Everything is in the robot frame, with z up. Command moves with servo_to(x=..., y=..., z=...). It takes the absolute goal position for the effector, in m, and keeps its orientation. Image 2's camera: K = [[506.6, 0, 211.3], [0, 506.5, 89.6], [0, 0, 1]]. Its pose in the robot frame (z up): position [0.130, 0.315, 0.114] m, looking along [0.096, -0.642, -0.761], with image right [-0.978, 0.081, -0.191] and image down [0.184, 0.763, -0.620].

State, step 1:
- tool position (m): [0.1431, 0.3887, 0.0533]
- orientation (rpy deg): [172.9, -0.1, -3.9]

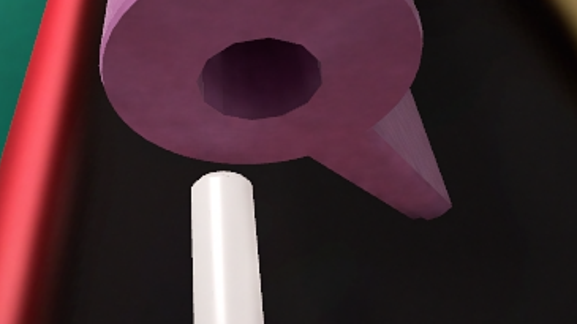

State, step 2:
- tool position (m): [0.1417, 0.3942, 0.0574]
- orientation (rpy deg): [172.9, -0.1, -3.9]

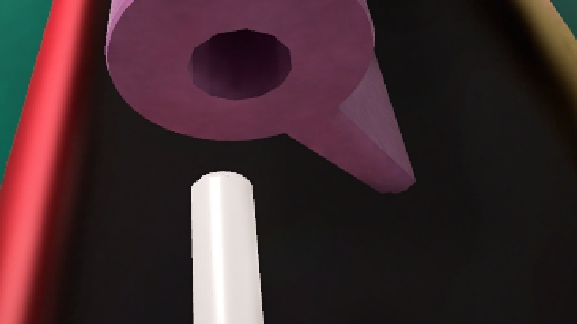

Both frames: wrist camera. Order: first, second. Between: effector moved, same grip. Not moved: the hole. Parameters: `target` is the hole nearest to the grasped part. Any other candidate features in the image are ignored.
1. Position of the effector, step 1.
[0.1431, 0.3887, 0.0533]
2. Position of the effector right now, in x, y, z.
[0.1417, 0.3942, 0.0574]
